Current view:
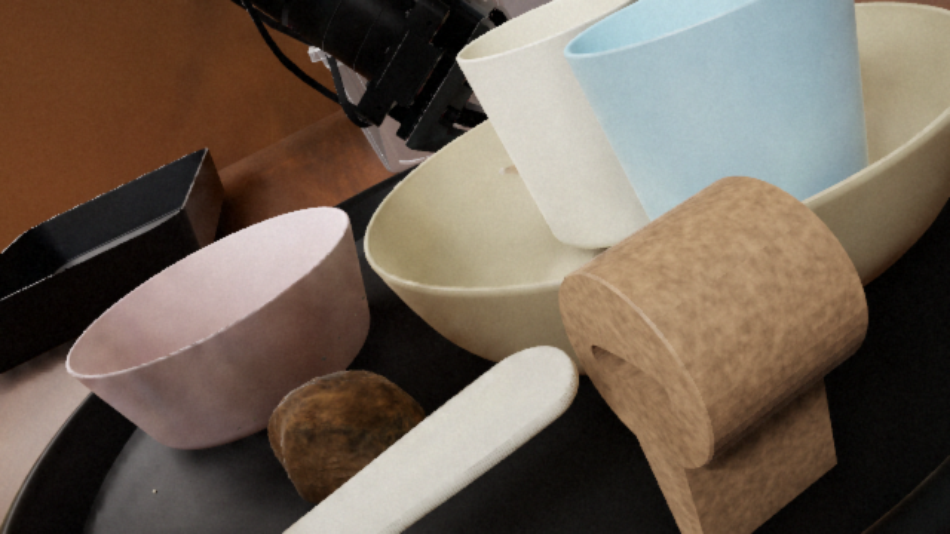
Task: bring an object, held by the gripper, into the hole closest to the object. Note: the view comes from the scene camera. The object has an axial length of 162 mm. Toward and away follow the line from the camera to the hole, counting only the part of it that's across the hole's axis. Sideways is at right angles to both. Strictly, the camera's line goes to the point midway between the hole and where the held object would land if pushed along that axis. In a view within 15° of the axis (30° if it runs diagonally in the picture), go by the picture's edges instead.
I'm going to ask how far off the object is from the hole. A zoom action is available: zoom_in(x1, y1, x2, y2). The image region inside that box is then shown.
zoom_in(260, 44, 750, 534)
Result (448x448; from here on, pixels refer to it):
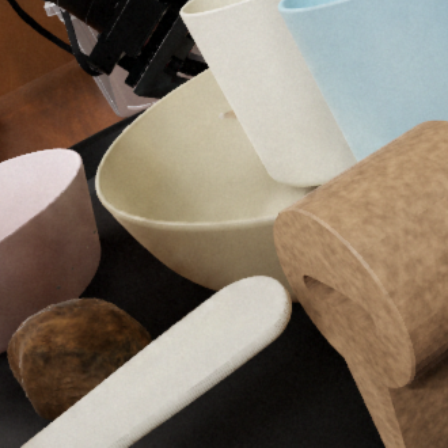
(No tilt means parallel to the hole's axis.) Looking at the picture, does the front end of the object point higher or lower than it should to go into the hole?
higher
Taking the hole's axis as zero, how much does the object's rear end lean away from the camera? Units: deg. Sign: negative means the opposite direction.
+3
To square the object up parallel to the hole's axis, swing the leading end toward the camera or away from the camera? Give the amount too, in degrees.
away, 3°
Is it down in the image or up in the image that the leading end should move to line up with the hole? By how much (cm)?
down, 0.90 cm
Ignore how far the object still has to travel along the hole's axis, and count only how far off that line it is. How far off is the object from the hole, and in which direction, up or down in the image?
9.0 mm up
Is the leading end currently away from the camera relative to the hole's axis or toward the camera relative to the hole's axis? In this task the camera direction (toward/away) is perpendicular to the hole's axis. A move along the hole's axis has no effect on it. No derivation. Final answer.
away
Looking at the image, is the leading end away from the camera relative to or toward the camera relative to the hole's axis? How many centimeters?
away, 0.42 cm
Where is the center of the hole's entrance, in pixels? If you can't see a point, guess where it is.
(336, 299)
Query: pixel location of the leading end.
(280, 283)
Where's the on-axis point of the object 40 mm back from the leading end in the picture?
(124, 409)
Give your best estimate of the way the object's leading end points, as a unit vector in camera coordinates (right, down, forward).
[0.78, -0.58, 0.24]
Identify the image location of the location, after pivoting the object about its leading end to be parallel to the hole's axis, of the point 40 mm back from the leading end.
(114, 393)
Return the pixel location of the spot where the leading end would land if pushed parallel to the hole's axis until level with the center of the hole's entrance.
(304, 266)
